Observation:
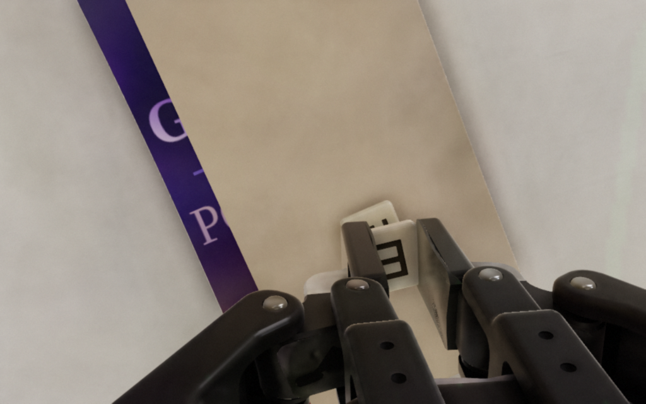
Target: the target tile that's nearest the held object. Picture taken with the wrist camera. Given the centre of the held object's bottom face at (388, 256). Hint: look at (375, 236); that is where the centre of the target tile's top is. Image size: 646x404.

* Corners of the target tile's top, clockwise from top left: (339, 222), (390, 199), (411, 250), (360, 272)
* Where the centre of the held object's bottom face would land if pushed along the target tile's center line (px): (376, 239)
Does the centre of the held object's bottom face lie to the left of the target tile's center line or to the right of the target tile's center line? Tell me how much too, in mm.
0 mm
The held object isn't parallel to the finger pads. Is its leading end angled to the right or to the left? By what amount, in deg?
0°
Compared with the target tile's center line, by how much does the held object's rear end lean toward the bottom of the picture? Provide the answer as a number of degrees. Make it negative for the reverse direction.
0
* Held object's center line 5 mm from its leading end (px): (391, 259)
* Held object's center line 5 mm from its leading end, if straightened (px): (391, 259)
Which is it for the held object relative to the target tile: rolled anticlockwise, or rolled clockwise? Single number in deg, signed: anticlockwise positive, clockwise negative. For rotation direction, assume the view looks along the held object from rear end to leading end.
-10
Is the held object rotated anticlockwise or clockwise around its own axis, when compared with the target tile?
Clockwise
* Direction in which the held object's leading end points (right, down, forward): [-0.06, -0.13, 0.99]
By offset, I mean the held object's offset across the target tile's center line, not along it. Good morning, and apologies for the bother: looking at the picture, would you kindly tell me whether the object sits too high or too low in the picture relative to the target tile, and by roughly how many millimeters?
Too low, by 1 mm
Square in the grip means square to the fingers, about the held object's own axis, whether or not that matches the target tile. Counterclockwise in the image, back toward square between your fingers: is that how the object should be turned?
No
